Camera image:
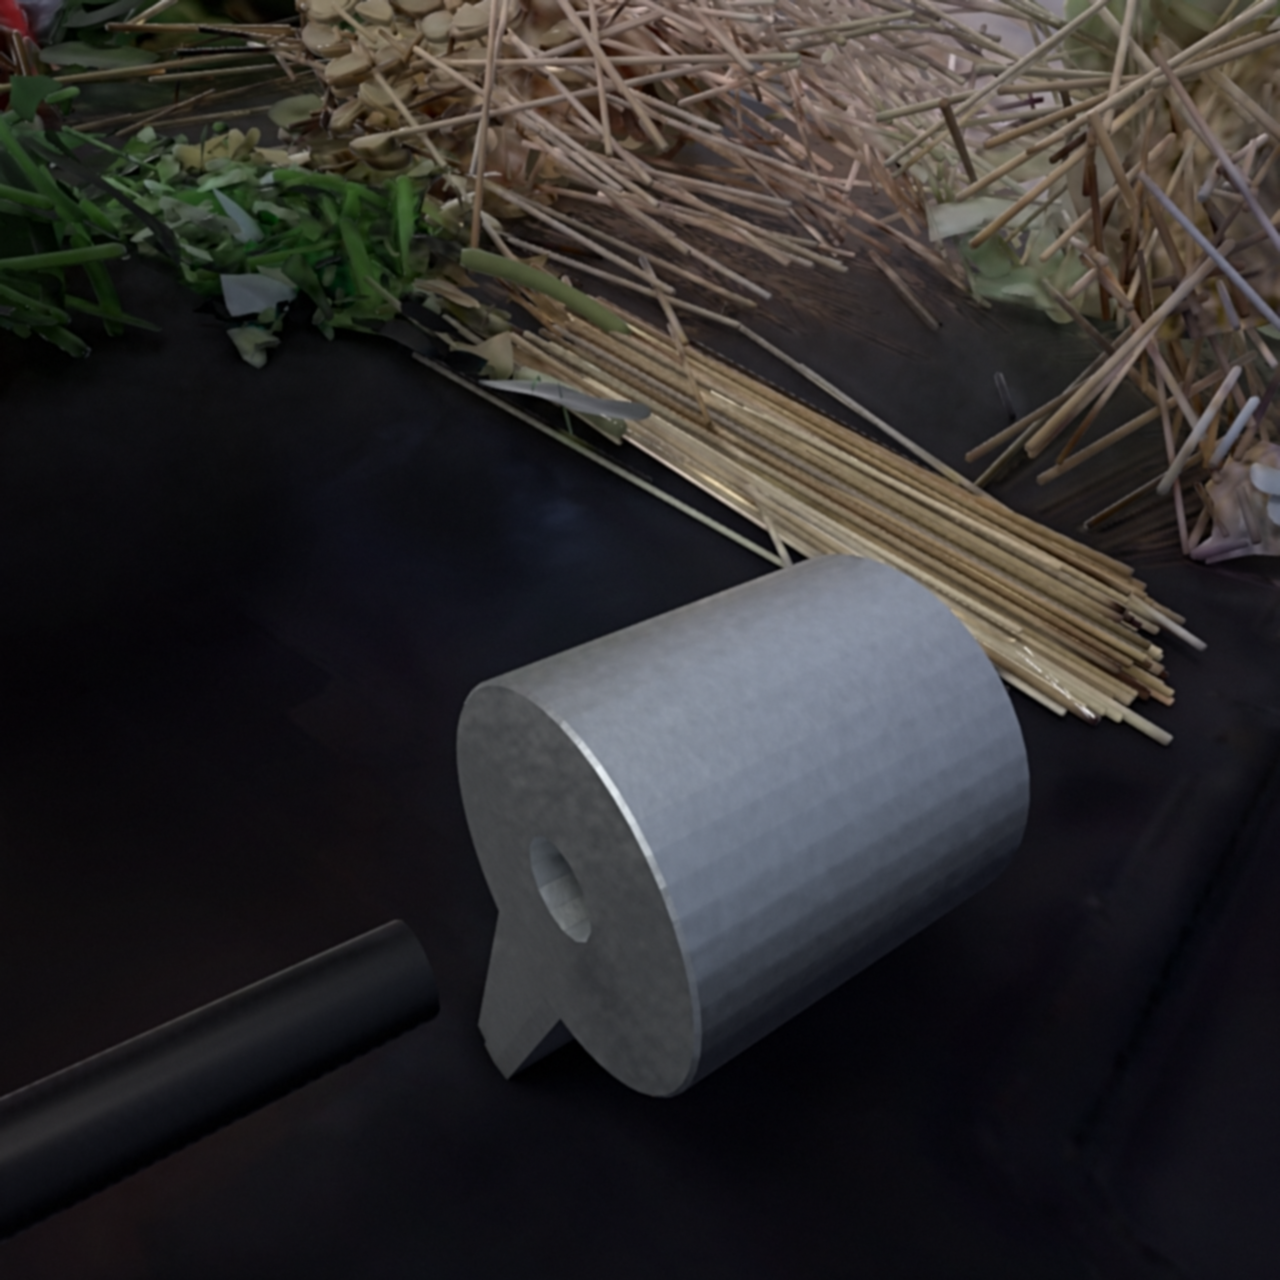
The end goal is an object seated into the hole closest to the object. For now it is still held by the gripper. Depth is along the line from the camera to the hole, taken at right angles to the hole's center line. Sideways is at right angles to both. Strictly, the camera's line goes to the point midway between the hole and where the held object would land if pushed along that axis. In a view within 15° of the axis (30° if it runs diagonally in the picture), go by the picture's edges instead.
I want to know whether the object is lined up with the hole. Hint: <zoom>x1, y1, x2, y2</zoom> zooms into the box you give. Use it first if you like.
<zoom>10, 560, 730, 1280</zoom>
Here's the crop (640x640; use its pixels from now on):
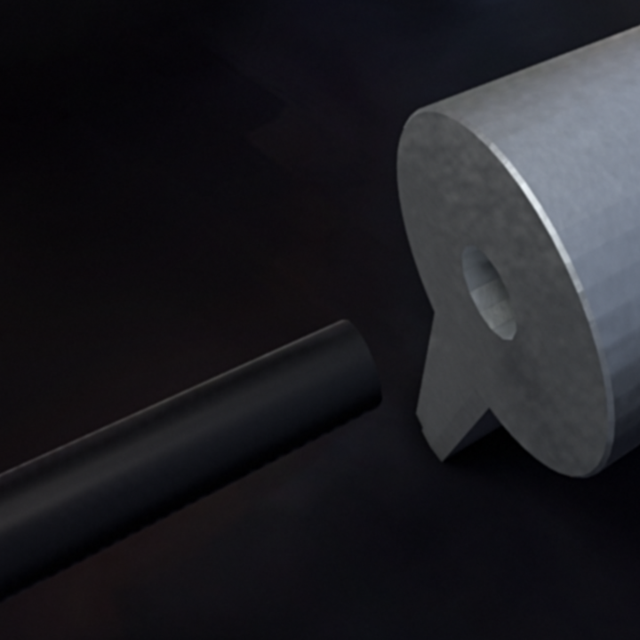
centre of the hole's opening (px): [488, 292]
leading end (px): [360, 363]
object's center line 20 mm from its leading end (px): [209, 435]
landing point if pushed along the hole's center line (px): [490, 296]
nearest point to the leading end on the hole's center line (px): [358, 359]
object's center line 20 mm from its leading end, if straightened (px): [210, 440]

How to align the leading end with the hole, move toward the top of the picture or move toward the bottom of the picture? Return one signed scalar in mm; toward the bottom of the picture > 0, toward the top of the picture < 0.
-0.6

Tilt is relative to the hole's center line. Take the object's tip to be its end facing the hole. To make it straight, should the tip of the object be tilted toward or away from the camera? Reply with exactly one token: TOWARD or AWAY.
TOWARD

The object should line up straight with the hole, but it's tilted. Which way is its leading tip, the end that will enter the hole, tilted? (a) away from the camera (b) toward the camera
a

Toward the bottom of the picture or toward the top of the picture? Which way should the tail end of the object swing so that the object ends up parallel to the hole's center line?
down

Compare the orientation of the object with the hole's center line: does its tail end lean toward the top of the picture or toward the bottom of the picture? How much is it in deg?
up, 2°
